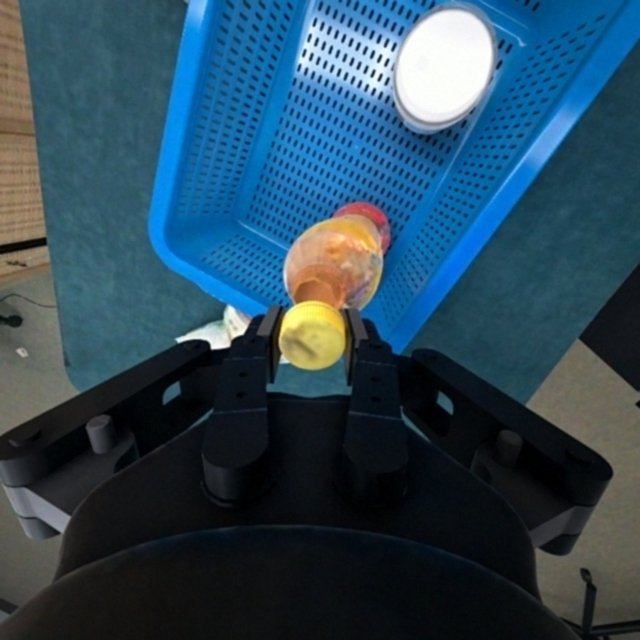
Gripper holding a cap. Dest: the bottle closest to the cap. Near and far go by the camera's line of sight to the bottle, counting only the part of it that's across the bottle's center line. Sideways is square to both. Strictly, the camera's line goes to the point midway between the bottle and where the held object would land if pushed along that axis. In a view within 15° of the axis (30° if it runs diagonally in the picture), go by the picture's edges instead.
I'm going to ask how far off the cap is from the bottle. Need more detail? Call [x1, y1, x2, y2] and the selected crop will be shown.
[250, 260, 370, 380]
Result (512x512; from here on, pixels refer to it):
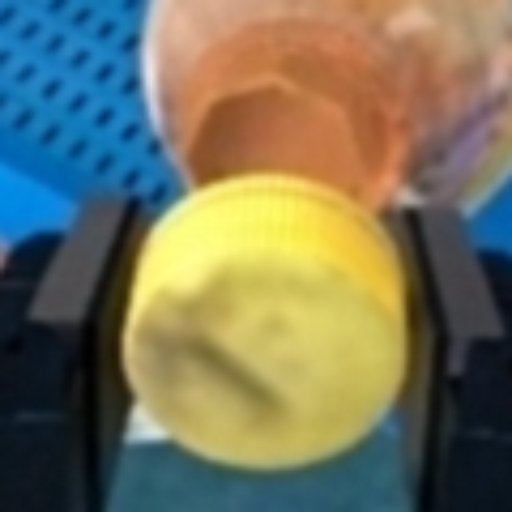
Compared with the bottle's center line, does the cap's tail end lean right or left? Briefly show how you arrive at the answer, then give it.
Leading end at (269, 293)
10 mm back along its center line: (267, 344)
If it were straight, that would be at (248, 334)
The difference has a component of 22.2 px right
At about 9.38 px/mm, that's 22.2 / 9.38 = 2.4 mm
Its tail end leans asin(2.4 / 10) = 14° that way, so its leading end points left
Answer: Right
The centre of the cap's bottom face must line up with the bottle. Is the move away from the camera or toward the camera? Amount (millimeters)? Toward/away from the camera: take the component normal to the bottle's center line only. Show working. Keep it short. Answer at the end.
Leading end at (269, 293), bottle at (269, 168)
Gap along the axis ≈ 21.5 mm
Pushed straight on, it lands at (308, 219)
Its miss has a component of 24.0 px away from the camera
Scale that way ≈ 7.14 px/mm
Offset = 24.0 / 7.14 = 3.4 mm
Answer: 3.4 mm toward
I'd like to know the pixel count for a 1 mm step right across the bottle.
7.9
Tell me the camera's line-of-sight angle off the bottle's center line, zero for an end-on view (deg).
25
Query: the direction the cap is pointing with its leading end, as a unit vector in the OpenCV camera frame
[0.00, -0.52, 0.85]
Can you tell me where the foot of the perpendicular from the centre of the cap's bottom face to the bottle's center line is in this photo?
(225, 236)
